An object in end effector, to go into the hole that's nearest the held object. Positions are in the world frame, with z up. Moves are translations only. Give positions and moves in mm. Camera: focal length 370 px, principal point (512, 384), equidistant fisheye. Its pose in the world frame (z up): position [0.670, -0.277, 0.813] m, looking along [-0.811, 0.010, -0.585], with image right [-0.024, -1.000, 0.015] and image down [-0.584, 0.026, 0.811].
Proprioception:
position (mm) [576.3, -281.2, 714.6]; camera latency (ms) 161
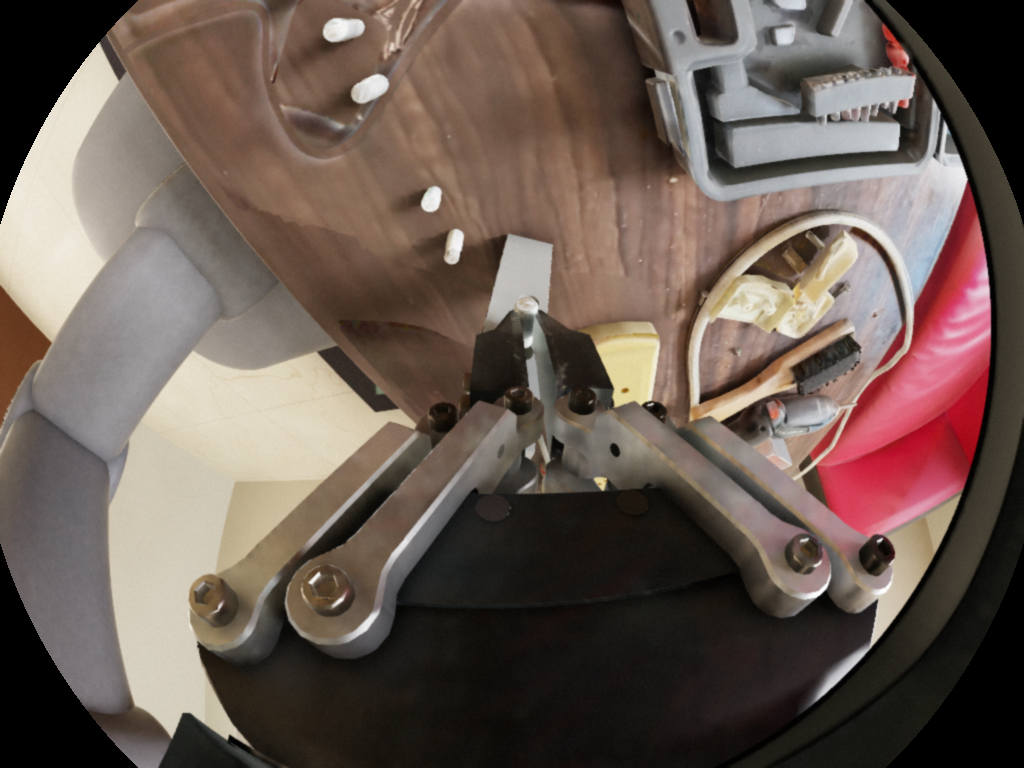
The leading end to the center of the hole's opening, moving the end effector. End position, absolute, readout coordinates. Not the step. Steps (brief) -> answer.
Now at [576.3, -281.2, 714.6]
Move by [-0.4, 0.6, 3.7]
x: 576.3 - 0.4 = 575.9
y: -281.2 + 0.6 = -280.6
z: 714.6 + 3.7 = 718.3
Answer: [575.9, -280.6, 718.3]
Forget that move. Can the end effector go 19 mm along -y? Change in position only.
[0.0, -19.0, 0.0]
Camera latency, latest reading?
161 ms
